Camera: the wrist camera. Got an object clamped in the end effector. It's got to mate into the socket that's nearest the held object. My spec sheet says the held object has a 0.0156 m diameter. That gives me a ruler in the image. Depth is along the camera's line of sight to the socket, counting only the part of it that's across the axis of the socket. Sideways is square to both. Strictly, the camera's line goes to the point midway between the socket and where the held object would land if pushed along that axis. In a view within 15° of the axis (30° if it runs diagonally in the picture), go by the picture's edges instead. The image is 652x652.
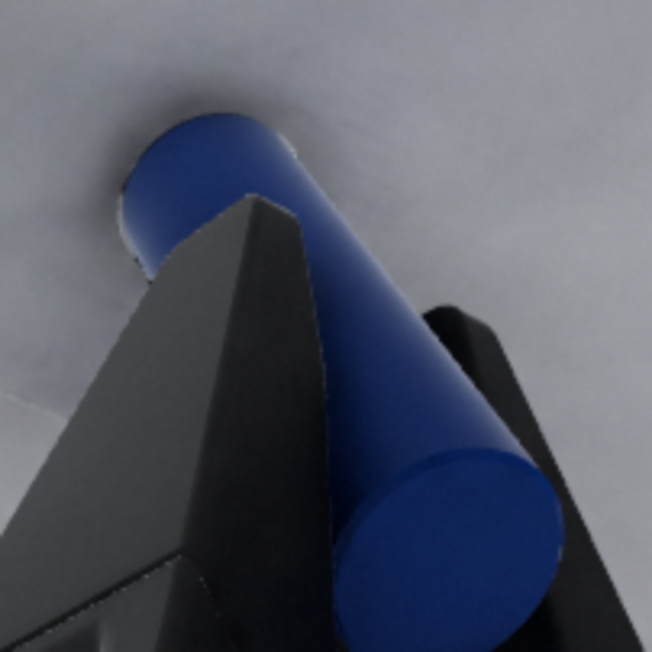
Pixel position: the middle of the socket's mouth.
(213, 202)

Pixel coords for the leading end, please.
(209, 194)

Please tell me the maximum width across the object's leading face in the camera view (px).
184 px

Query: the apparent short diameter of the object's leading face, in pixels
156 px

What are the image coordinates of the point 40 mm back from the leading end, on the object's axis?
(391, 476)

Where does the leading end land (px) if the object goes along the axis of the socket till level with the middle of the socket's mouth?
(199, 175)

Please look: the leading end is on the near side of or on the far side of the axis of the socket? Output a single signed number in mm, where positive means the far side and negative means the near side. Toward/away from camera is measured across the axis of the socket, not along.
-3

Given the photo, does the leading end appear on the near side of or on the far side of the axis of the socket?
near side

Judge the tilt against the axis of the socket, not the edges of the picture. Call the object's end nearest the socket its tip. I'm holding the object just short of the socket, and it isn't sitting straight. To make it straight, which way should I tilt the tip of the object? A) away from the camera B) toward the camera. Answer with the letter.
B

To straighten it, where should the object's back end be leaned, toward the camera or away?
It should be leaned away from the camera.

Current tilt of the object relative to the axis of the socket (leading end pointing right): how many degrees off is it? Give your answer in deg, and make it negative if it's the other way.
-3

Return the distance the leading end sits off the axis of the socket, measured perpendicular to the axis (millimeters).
3 mm
